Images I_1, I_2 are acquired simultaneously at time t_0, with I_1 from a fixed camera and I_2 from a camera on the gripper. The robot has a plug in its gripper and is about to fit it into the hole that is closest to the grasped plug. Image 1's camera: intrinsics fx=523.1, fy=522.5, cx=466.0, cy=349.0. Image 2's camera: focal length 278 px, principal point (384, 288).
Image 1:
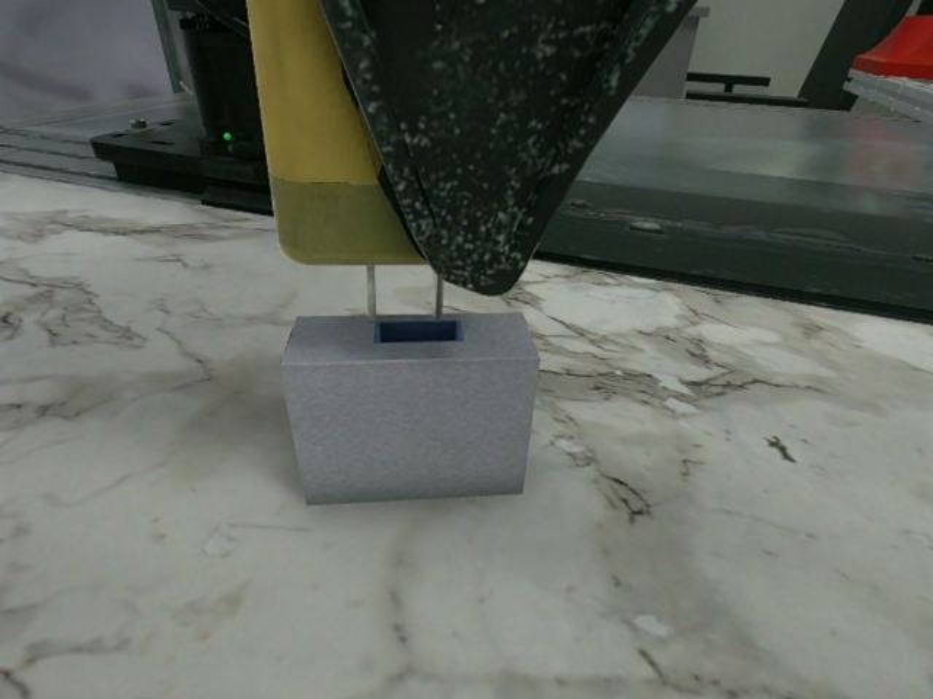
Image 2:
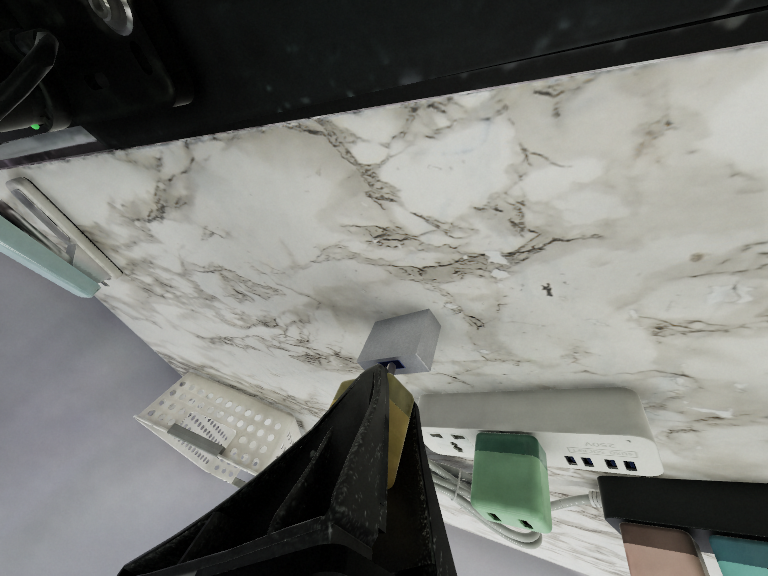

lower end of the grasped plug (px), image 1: (404, 319)
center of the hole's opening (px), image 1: (418, 331)
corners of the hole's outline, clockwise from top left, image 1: (379, 322), (455, 321), (459, 340), (377, 342)
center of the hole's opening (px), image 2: (391, 365)
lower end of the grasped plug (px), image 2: (385, 365)
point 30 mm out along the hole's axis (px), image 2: (374, 410)
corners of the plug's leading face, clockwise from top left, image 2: (374, 364), (391, 360), (396, 366), (379, 369)
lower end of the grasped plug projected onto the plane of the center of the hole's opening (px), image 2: (386, 363)
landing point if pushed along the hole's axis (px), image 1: (405, 325)
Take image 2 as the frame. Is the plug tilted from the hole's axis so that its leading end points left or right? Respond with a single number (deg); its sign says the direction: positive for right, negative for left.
-1
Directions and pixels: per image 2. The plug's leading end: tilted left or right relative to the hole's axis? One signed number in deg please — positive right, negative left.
-1
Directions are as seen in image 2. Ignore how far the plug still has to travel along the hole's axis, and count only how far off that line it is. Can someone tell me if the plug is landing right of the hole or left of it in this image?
It's landing left of it.
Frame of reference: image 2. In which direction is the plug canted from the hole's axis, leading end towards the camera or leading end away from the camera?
away
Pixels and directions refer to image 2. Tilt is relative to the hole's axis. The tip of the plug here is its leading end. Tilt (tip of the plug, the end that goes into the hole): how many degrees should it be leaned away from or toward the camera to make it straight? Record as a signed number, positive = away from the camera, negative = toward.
-2°
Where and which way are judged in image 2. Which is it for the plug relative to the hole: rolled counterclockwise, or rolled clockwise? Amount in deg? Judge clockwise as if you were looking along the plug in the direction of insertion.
4° counterclockwise
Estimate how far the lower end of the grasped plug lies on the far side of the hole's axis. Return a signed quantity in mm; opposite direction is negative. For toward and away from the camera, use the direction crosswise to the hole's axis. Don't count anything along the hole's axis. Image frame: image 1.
2.3
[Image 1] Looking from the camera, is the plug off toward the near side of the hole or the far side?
Far side
